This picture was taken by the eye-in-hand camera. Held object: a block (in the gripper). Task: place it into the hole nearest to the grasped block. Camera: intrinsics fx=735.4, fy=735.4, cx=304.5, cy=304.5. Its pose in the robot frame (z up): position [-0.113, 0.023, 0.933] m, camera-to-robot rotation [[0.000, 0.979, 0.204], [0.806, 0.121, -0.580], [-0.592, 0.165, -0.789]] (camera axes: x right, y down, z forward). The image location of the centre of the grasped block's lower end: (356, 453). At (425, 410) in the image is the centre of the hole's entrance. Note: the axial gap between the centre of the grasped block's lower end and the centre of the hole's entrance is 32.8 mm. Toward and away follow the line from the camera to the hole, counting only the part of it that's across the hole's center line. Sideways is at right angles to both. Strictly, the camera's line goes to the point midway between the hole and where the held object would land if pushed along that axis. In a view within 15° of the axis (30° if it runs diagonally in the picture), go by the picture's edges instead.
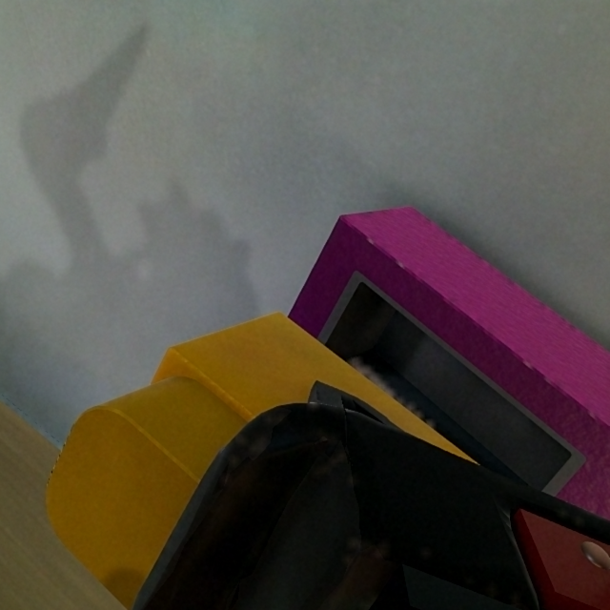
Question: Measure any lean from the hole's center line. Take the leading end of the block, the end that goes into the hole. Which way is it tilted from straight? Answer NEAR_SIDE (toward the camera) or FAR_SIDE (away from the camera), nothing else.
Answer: FAR_SIDE

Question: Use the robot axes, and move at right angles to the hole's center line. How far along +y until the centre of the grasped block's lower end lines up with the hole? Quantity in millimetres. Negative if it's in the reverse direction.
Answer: -1

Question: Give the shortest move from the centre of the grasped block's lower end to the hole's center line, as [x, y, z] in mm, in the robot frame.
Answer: [0.4, -0.8, 0.0]

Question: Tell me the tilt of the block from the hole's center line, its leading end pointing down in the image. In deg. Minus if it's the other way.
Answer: -4

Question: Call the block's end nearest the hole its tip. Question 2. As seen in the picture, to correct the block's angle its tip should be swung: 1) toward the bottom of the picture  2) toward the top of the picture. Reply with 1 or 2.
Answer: 1

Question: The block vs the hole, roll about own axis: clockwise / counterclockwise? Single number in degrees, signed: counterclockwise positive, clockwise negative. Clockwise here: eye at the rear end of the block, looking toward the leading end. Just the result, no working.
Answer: 1

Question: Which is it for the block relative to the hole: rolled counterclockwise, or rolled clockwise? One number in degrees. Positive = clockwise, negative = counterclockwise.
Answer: -1

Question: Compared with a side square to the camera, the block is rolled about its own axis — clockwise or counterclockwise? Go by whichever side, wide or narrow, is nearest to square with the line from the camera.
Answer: counterclockwise

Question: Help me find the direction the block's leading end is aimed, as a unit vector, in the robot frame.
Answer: [0.03, -0.16, -0.99]

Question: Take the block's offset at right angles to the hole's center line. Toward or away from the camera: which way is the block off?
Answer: Toward the camera
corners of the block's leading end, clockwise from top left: (278, 309), (523, 497), (438, 603), (219, 416)
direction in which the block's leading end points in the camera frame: [0.46, -0.15, 0.88]
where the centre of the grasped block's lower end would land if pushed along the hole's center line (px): (428, 410)
